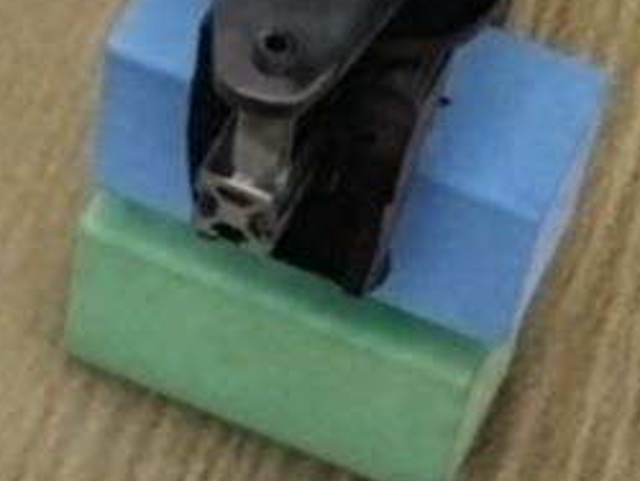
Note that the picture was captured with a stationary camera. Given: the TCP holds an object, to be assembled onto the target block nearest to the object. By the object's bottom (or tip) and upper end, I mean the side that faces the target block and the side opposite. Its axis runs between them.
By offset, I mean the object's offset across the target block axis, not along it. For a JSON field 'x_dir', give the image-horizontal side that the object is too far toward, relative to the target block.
right
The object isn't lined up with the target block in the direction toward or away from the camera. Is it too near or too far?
Too near
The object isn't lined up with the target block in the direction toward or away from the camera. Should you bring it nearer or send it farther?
Farther
